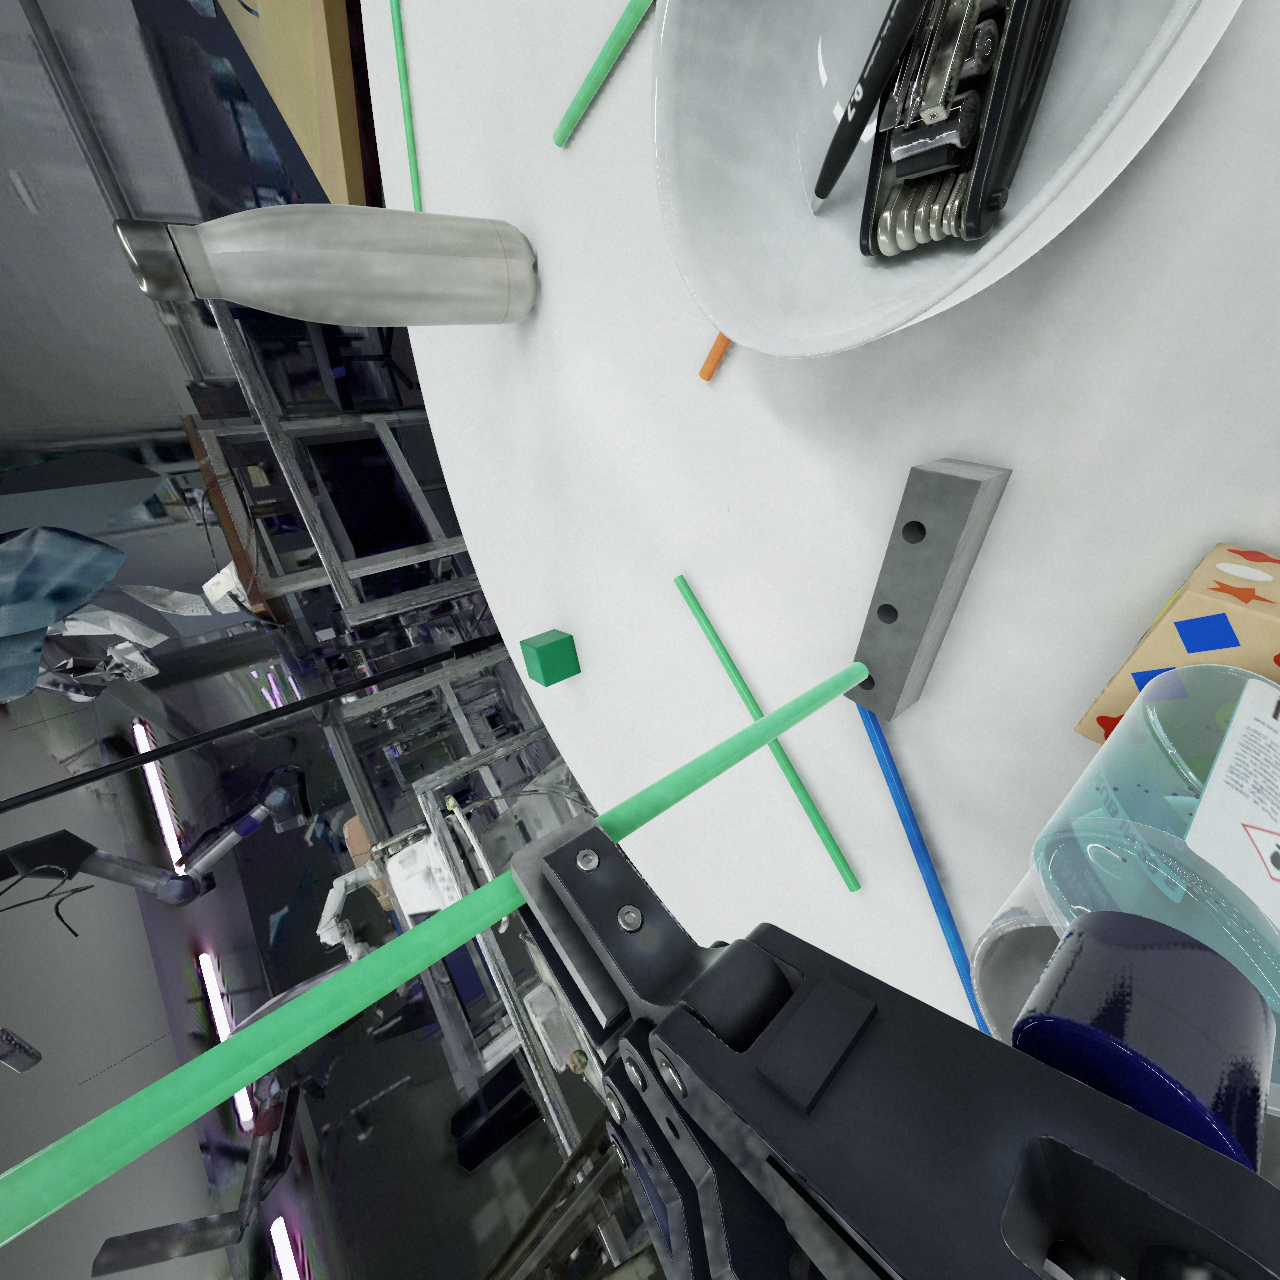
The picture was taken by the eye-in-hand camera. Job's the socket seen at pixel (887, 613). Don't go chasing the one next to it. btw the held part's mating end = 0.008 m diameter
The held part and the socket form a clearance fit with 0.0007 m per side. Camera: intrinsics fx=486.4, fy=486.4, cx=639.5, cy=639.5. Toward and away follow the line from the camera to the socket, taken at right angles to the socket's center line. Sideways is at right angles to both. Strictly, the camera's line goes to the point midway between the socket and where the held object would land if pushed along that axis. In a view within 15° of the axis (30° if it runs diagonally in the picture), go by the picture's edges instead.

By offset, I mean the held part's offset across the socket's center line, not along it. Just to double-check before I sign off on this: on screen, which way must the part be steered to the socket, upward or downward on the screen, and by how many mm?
Upward, 14.5 mm
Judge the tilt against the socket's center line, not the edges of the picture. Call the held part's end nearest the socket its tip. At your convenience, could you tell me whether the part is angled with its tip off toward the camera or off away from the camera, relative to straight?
Away
